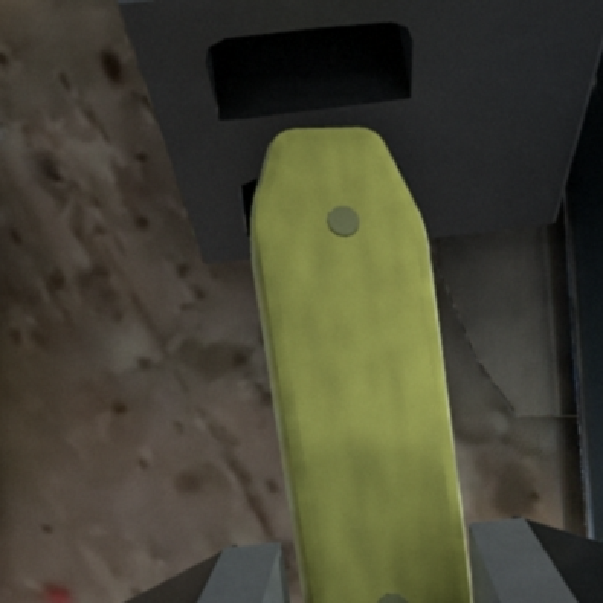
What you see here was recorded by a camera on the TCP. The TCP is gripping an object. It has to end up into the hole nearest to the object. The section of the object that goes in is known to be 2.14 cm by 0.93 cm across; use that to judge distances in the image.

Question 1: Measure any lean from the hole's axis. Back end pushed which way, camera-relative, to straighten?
Toward the camera.
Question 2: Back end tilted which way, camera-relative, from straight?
Away from the camera.
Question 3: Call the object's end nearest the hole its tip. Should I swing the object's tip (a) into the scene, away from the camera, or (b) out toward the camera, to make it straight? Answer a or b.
a
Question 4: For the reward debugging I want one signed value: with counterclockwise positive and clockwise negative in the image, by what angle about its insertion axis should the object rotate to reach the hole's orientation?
6.6°
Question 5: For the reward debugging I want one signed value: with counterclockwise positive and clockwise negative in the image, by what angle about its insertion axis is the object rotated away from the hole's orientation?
-6.6°
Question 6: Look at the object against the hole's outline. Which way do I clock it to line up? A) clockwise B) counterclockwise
B
